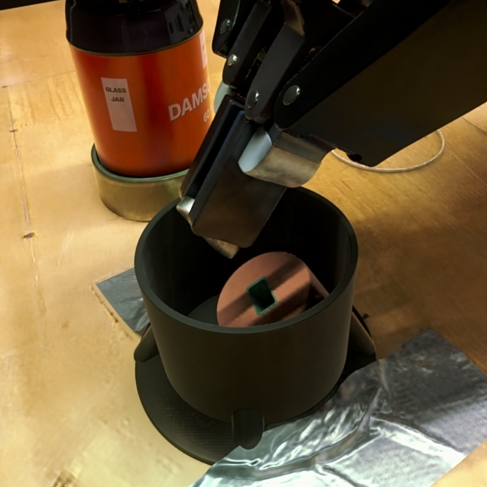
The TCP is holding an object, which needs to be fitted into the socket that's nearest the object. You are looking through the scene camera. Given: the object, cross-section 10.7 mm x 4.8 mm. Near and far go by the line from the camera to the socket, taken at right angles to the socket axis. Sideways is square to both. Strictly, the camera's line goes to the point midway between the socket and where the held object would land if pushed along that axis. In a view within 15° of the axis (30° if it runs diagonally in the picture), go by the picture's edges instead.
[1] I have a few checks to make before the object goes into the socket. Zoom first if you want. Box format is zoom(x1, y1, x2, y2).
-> zoom(190, 160, 380, 350)
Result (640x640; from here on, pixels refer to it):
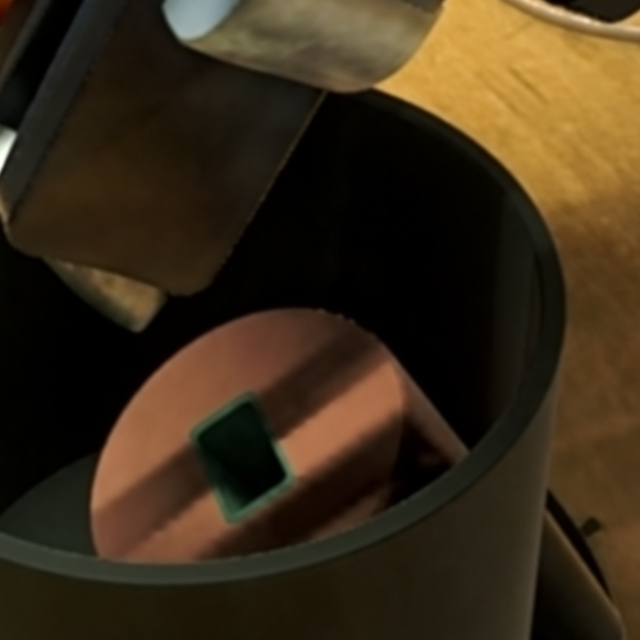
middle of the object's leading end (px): [135, 307]
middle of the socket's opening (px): [240, 456]
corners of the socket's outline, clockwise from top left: [194, 435], [249, 397], [289, 478], [230, 517]
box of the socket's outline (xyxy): [194, 397, 289, 517]
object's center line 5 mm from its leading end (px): [108, 278]
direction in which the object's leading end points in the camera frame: [0.50, 0.58, 0.64]
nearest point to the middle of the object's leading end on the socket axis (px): [79, 288]
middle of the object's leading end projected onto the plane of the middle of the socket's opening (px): [295, 478]
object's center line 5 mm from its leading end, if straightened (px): [108, 279]
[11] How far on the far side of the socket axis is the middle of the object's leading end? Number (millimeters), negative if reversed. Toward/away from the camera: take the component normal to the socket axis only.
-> -8.4
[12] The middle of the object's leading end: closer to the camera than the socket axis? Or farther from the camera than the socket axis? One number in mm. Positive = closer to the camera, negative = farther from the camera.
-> 8.4
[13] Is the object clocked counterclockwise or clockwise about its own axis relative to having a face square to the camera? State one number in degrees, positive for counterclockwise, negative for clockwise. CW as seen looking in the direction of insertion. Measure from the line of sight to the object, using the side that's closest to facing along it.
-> 12.8
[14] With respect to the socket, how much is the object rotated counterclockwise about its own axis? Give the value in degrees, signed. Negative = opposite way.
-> 25.3
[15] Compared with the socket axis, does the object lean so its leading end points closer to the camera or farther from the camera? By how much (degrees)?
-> closer, 0.4°
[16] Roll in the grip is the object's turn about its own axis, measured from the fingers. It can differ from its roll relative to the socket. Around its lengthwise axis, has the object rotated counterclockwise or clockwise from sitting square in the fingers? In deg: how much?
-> counterclockwise, 23.9°
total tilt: 0.6°
